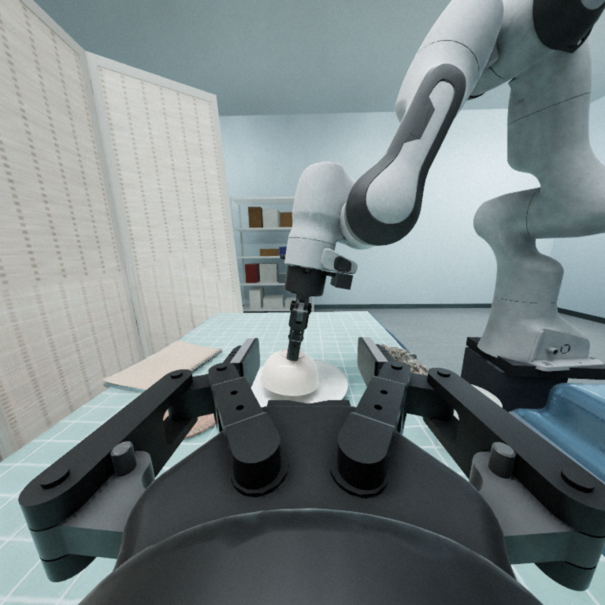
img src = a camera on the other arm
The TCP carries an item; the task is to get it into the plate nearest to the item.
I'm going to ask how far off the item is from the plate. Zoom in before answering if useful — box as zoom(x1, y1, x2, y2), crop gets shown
zoom(200, 300, 380, 480)
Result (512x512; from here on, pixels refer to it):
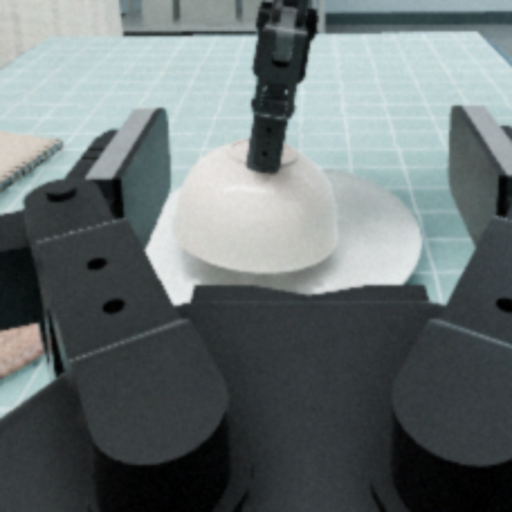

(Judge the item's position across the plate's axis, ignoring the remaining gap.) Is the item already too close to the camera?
Yes

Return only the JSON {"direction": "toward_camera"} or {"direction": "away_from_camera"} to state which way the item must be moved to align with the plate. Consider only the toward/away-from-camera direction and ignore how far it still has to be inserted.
{"direction": "away_from_camera"}

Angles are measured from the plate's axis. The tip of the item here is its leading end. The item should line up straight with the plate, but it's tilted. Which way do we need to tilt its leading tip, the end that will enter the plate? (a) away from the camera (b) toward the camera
a
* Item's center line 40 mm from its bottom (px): (260, 173)
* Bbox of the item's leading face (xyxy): [171, 191, 337, 273]
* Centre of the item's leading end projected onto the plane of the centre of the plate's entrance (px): (255, 240)

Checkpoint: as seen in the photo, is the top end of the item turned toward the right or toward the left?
right

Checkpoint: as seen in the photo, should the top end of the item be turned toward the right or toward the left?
left
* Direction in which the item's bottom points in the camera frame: [-0.10, 0.98, 0.14]
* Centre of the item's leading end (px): (255, 227)
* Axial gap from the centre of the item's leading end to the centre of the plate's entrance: 9.9 mm
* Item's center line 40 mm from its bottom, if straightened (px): (253, 175)
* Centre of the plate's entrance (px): (278, 230)
